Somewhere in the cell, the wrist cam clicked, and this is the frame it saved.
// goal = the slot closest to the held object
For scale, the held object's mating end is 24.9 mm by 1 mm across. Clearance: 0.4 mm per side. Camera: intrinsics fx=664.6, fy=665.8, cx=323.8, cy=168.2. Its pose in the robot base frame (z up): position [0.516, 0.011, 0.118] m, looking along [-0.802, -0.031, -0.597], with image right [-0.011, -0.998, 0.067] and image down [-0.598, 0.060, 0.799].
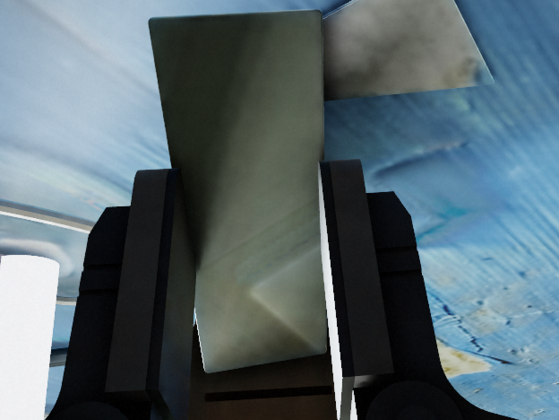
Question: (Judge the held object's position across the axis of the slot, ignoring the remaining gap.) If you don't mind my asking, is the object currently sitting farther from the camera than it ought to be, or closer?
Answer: farther
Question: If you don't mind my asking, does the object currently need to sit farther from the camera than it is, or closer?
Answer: closer
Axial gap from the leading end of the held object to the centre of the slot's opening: 5.2 mm
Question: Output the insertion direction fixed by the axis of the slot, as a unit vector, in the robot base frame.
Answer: [-1.00, 0.00, 0.00]
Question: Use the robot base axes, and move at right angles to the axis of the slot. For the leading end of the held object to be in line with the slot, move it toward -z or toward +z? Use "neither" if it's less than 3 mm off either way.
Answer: +z
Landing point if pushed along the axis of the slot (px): (268, 373)
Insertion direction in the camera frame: [0.01, 0.60, 0.80]
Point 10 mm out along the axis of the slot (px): (264, 376)
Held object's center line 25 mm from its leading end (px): (257, 262)
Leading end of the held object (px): (266, 363)
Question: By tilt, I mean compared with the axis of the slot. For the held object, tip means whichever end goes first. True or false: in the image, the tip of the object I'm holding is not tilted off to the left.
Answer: False
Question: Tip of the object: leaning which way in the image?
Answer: Left
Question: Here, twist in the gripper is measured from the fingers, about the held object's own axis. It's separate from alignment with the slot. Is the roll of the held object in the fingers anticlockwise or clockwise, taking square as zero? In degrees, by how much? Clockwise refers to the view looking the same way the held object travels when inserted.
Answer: 6 degrees anticlockwise
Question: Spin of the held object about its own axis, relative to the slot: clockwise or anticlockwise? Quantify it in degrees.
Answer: 7 degrees anticlockwise
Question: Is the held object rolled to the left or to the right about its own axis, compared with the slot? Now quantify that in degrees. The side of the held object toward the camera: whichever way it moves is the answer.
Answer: 7 degrees right
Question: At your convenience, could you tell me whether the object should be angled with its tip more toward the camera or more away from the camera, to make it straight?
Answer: Away
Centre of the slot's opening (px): (268, 393)
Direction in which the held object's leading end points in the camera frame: [0.02, 0.87, 0.49]
